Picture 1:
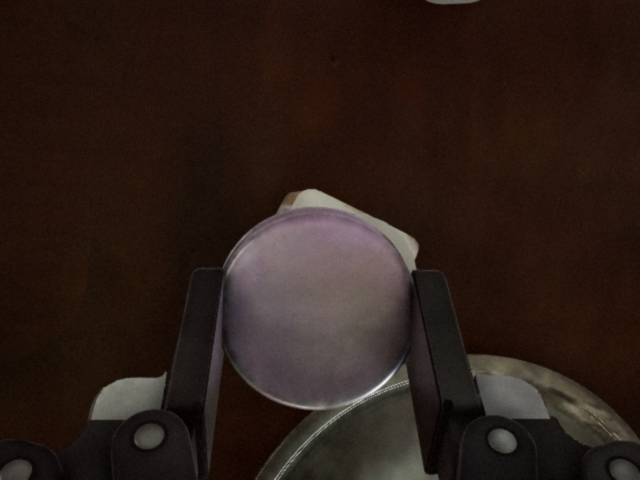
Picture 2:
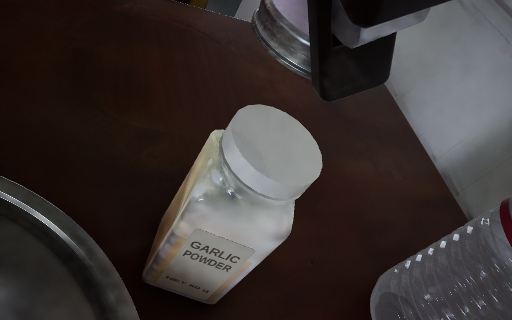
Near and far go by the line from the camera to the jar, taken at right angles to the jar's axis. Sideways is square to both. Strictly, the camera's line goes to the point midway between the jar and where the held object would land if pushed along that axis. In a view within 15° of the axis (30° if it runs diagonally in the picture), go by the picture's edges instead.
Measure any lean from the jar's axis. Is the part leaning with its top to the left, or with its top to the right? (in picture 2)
Top to the left
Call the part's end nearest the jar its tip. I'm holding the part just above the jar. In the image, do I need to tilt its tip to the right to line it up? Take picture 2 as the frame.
No
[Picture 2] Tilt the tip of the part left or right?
Left
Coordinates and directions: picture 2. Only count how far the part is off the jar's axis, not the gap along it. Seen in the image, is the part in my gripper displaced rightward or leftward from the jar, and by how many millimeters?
Leftward, 10.5 mm
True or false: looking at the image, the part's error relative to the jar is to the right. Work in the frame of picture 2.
False
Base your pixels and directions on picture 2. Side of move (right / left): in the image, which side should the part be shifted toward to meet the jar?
Right
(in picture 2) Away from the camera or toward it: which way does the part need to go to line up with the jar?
toward
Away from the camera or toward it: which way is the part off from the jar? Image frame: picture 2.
away
